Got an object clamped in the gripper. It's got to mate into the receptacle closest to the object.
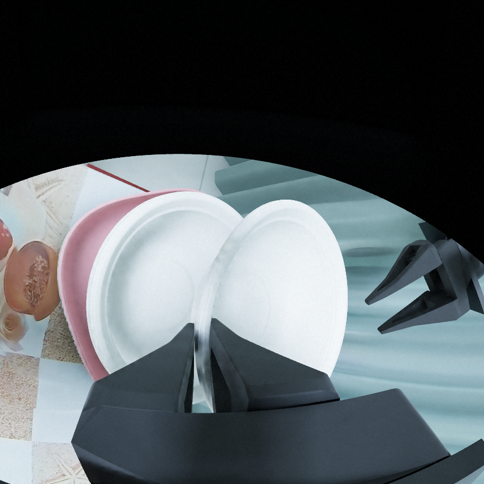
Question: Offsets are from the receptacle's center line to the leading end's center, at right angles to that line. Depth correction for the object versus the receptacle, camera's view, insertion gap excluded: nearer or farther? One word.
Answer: nearer
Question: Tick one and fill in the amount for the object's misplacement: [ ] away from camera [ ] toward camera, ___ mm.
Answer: Away from camera, 28.4 mm
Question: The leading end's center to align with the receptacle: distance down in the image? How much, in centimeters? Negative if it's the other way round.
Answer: -0.13
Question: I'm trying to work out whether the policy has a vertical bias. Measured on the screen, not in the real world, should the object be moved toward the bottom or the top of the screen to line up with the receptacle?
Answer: Top
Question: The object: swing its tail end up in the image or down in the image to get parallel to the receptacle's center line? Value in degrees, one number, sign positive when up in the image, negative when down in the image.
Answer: 1
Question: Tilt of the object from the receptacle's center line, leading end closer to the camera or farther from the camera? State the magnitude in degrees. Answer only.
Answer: farther, 1°
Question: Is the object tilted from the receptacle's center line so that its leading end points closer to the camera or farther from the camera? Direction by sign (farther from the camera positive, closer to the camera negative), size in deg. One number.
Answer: 1
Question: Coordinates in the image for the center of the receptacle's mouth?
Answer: (200, 303)
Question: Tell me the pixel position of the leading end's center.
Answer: (241, 312)
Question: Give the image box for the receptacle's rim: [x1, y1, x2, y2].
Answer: [100, 199, 265, 399]
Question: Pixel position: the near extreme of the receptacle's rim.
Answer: (103, 280)
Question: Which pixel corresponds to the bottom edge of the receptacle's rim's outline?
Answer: (181, 400)
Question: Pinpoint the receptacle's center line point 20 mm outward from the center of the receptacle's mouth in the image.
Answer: (222, 307)
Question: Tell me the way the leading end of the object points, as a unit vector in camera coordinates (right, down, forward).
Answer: [-0.67, 0.08, 0.74]
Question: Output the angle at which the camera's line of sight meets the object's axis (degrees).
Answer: 47°
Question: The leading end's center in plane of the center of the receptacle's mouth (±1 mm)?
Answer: no
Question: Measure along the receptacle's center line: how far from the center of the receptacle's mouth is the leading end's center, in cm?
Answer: 0.90 cm
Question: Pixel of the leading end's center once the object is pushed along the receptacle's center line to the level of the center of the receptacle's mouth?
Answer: (231, 311)
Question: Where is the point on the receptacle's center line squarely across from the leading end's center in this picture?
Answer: (209, 304)
